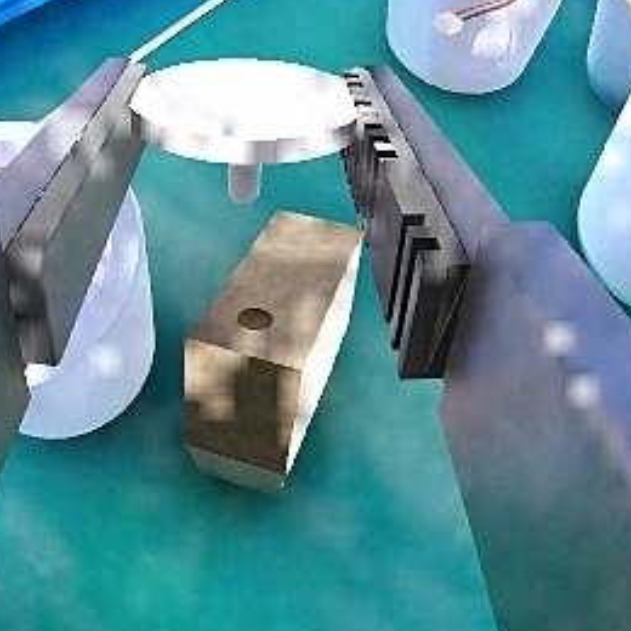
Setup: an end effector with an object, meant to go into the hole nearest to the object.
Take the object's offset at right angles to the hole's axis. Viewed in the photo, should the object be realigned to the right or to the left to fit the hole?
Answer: Right
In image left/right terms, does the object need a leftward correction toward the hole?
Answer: No
